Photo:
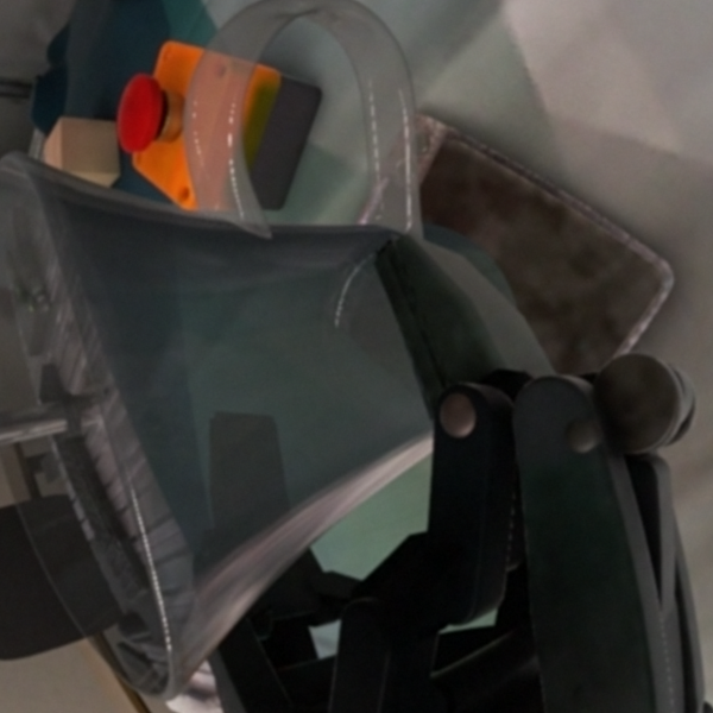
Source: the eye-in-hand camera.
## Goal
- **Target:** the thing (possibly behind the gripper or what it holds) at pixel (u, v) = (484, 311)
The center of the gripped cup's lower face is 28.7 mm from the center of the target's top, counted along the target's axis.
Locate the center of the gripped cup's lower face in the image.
(421, 329)
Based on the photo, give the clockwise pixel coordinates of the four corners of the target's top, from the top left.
(443, 132), (672, 278), (508, 486), (342, 333)
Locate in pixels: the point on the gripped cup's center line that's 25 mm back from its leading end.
(380, 342)
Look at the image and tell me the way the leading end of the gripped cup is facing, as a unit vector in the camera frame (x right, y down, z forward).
[0.65, -0.10, 0.76]
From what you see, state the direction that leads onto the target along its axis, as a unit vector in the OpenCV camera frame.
[0.66, -0.09, 0.74]
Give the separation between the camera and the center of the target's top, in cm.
18.0 cm
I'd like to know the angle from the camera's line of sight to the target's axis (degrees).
23
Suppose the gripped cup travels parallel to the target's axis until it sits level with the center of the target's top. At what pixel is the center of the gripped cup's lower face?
(457, 318)
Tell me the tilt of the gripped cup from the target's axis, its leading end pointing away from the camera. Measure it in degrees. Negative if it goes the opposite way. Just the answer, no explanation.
1
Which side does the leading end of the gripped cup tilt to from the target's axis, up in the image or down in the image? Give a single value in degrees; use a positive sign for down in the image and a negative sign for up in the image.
-1
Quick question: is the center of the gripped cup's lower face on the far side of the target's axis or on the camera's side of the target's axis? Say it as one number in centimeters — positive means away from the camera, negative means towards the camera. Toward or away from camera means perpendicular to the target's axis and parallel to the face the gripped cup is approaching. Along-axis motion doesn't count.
1.18
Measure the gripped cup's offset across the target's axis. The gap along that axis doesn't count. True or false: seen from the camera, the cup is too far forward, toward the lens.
False
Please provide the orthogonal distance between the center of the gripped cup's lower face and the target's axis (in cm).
1.18
